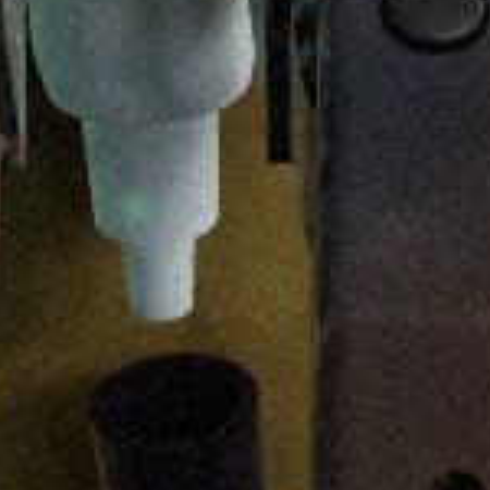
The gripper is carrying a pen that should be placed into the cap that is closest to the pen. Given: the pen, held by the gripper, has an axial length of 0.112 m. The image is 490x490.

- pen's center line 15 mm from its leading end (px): (151, 141)
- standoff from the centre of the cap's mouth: 9.4 mm
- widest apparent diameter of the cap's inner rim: 141 px
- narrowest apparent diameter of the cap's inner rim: 78 px
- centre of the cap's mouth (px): (172, 400)
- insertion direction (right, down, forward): [0.14, 0.88, 0.46]
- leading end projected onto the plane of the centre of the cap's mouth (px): (175, 400)
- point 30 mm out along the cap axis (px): (127, 76)
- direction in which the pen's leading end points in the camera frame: [0.07, 0.88, 0.48]
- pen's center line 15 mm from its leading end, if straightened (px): (138, 141)
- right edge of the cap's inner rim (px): (243, 390)
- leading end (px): (161, 304)
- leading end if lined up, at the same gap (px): (159, 304)
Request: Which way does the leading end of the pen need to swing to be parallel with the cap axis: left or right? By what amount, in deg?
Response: 4° right
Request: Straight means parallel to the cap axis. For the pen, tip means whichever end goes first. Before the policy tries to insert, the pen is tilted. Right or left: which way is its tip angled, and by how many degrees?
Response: Left, 4 degrees
